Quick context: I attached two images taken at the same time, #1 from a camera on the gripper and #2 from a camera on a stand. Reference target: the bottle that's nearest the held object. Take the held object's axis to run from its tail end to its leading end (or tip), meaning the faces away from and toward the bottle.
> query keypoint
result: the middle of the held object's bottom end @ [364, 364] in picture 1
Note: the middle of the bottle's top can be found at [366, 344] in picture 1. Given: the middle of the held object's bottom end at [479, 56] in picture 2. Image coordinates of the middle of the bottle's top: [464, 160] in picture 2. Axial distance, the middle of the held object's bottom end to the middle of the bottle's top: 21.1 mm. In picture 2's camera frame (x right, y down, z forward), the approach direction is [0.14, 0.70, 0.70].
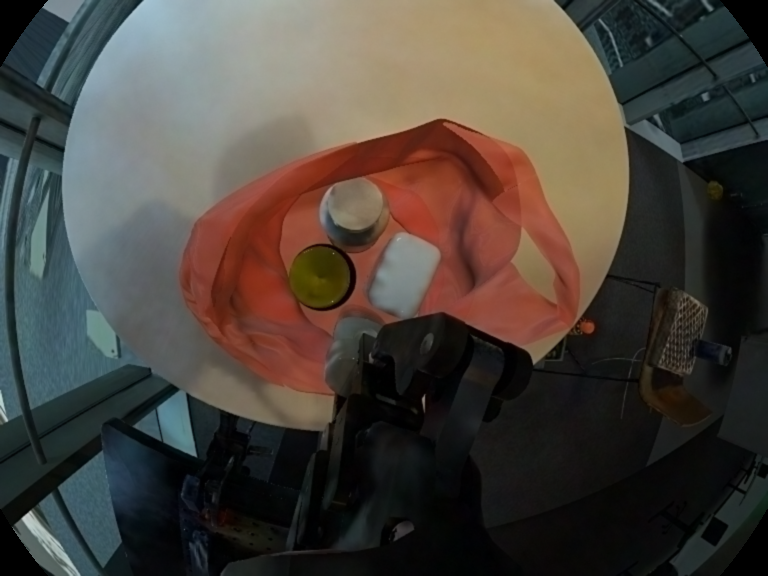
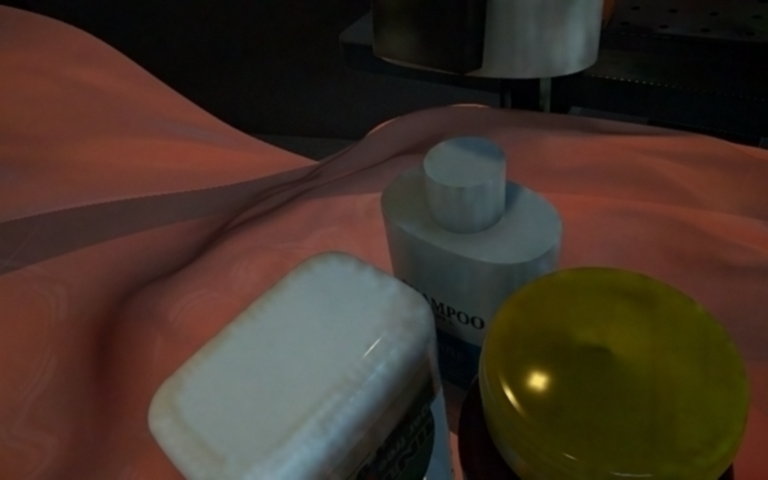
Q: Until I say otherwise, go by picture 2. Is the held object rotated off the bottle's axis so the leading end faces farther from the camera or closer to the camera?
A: Closer
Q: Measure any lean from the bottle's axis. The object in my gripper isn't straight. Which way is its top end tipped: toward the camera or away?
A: Away from the camera.
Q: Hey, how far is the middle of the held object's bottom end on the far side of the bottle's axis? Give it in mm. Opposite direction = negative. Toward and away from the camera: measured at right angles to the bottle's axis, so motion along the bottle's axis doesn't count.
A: 6
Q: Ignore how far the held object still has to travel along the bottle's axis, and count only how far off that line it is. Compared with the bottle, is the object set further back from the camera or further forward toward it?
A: Further back
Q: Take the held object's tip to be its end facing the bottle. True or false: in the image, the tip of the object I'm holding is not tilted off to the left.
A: False
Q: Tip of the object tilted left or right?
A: Left
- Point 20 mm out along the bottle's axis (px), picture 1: [368, 352]
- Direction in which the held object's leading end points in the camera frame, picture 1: [-0.12, -0.29, 0.95]
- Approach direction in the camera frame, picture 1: [-0.11, -0.03, 0.99]
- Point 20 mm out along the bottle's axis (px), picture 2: [460, 78]
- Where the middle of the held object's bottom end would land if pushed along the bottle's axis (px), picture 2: [481, 142]
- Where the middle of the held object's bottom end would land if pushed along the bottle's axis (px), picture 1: [362, 355]
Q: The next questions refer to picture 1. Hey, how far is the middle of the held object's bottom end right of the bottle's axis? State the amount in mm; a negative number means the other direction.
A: -3
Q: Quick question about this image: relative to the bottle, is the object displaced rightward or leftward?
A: It's displaced leftward.
